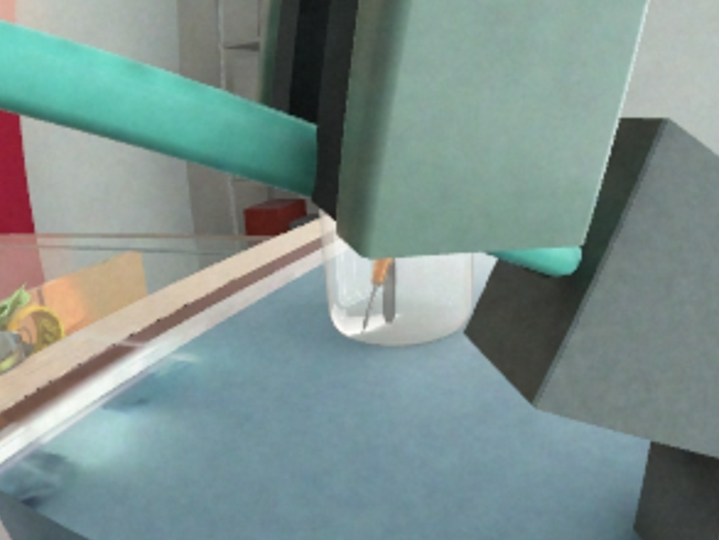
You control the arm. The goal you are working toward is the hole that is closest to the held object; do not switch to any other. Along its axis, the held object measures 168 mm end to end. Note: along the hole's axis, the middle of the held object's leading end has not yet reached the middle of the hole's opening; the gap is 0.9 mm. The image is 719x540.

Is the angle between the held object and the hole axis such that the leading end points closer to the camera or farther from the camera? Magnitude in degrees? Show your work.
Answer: If it were straight, the held object would be seen about 58° from end-on
It's seen about 42° from end-on
Its rear end leans 58 - 42 = 16° closer to the camera, so its leading end points farther from the camera
Answer: Farther, 16°
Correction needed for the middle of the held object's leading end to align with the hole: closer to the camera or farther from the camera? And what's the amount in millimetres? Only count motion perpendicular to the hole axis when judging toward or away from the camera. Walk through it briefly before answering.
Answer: Leading end at (564, 255), hole at (542, 243)
Gap along the axis ≈ 0.9 mm
Pushed straight in, it lands at (569, 257)
Its miss has a component of 30.0 px closer to the camera
Scale that way ≈ 3.68 px/mm
Offset = 30.0 / 3.68 = 8.2 mm
Answer: Farther, 8.2 mm
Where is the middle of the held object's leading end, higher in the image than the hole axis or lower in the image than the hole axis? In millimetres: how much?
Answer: Lower, 0.1 mm
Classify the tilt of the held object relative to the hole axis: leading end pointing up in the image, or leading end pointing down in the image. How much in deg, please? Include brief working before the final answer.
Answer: Leading end at (564, 255)
50 mm back along its center line: (180, 114)
If it were straight, that would be at (191, 96)
The difference has a component of 18.3 px down in the image
At about 10.31 px/mm, that's 18.3 / 10.31 = 1.8 mm
Its rear end leans asin(1.8 / 50) = 2° that way, so its leading end points up in the image
Answer: Up, 2°
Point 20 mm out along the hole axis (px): (421, 189)
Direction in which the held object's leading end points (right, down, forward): [0.76, 0.19, 0.62]
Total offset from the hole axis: 8.2 mm
